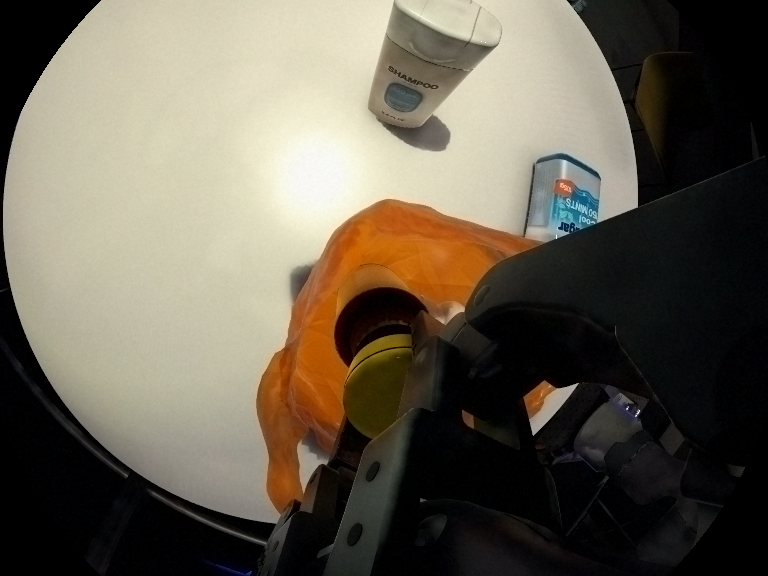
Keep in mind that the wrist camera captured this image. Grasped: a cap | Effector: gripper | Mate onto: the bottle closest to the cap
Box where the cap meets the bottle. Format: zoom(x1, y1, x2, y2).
zoom(310, 290, 490, 470)
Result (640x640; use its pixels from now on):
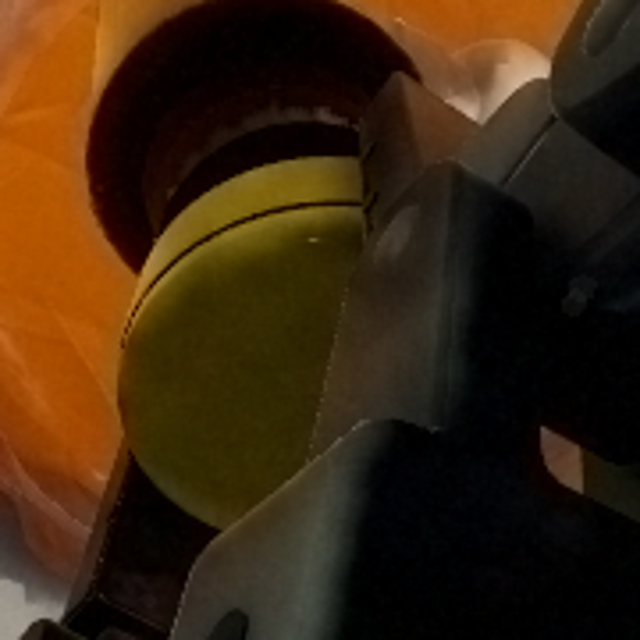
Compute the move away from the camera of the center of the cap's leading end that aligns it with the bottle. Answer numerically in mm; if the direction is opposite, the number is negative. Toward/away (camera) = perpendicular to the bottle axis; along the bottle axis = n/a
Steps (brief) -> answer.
Leading end at [322, 327], bottle at [297, 250]
Gap along the axis ≈ 13.6 mm
Pushed straight on, it lands at [300, 265]
Its miss has a component of 15.0 px farther from the camera
Scale that way ≈ 7.31 px/mm
Offset = 15.0 / 7.31 = 2.1 mm
Answer: -2.1
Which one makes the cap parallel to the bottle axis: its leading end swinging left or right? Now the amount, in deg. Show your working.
Leading end at [322, 327]
10 mm back along its center line: [328, 384]
If it were straight, that would be at [343, 382]
The difference has a component of 14.3 px left
At about 10.41 px/mm, that's 14.3 / 10.41 = 1.4 mm
Its back end leans asin(1.4 / 10) = 8° that way, so its leading end points right
Answer: 8° left
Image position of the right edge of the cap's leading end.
[505, 272]
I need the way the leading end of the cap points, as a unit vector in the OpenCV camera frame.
[0.00, -0.25, 0.97]
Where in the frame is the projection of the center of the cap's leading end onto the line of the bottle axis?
[320, 311]
